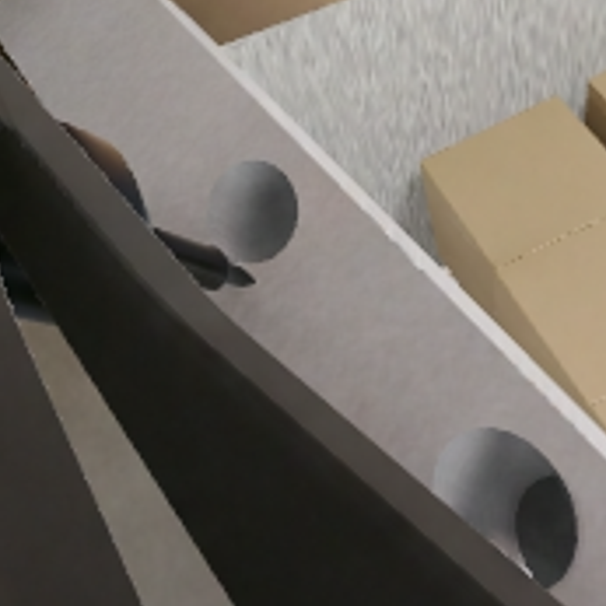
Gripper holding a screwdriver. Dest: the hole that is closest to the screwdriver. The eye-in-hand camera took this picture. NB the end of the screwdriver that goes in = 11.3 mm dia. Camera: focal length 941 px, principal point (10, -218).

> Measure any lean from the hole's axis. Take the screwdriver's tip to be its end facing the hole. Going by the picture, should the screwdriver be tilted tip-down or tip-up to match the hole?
tip-down
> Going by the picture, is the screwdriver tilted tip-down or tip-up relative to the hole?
tip-up
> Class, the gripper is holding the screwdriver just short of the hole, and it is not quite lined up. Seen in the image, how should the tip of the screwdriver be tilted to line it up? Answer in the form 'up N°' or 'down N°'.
down 5.3°
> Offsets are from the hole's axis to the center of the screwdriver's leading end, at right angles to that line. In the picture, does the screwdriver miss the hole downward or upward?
It misses downward in the picture.
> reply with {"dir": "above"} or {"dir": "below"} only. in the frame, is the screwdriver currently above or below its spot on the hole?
{"dir": "below"}
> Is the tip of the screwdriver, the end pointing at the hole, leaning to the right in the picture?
Yes
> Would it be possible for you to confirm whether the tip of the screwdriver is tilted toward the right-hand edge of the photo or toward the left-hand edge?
It is tilted toward the right-hand edge.
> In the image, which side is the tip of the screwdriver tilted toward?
Right
